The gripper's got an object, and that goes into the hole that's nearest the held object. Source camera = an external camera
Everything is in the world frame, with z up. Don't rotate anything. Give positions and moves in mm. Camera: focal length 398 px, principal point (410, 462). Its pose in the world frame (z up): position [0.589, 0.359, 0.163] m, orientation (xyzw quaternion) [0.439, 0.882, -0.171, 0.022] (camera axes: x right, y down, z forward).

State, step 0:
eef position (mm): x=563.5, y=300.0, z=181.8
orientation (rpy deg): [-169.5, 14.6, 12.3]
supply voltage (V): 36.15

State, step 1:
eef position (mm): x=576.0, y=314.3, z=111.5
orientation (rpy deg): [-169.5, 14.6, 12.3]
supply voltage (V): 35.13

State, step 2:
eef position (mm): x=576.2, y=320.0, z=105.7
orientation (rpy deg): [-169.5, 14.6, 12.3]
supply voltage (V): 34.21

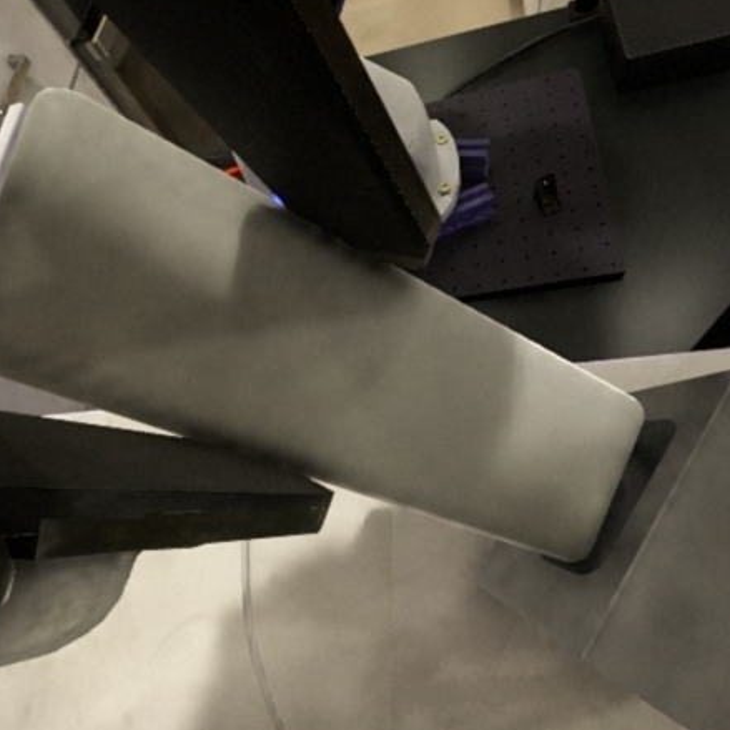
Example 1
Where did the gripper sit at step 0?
x=563.5, y=300.0, z=181.8
